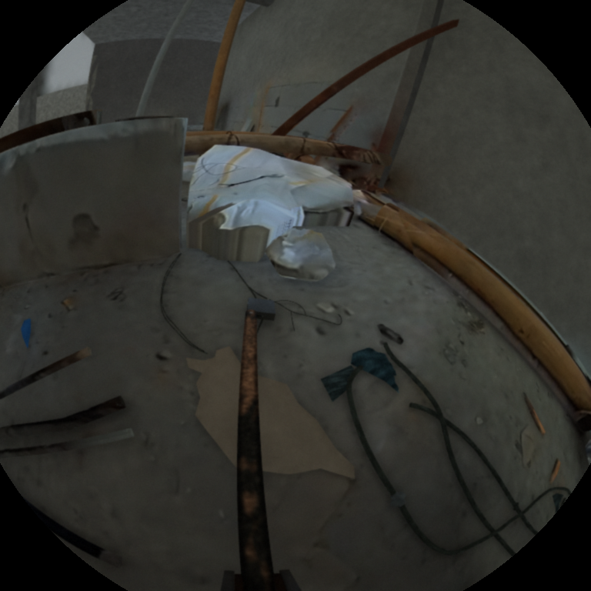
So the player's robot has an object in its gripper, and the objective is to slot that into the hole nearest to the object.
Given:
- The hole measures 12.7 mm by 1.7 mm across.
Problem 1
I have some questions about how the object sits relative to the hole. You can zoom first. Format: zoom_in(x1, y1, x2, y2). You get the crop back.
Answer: zoom_in(210, 260, 310, 360)
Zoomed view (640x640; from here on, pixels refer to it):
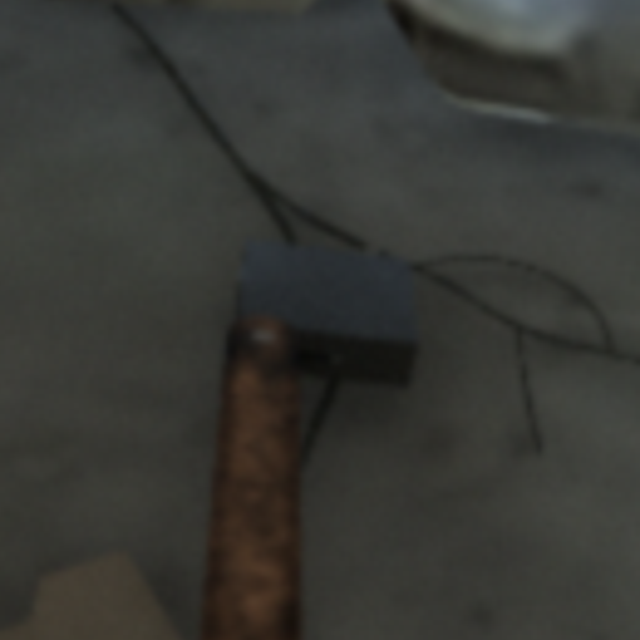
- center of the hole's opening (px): [296, 354]
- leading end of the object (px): [264, 319]
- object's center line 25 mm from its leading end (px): [260, 391]
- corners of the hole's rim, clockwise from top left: [260, 346], [333, 355], [332, 363], [259, 354]
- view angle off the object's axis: 26 degrees
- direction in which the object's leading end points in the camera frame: [-0.15, -0.38, 0.91]
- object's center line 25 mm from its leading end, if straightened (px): [260, 407]
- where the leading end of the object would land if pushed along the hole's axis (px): [264, 312]
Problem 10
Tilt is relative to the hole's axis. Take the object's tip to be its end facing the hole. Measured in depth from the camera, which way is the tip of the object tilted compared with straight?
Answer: Away from the camera
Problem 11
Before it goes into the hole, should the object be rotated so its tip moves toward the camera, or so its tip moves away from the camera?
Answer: It should be rotated so its tip moves toward the camera.
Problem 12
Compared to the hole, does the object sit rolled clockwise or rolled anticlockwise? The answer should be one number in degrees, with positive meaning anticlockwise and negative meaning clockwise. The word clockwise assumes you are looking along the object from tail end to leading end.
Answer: +2
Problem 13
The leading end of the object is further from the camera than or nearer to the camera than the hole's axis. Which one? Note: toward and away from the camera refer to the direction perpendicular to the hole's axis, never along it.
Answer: nearer
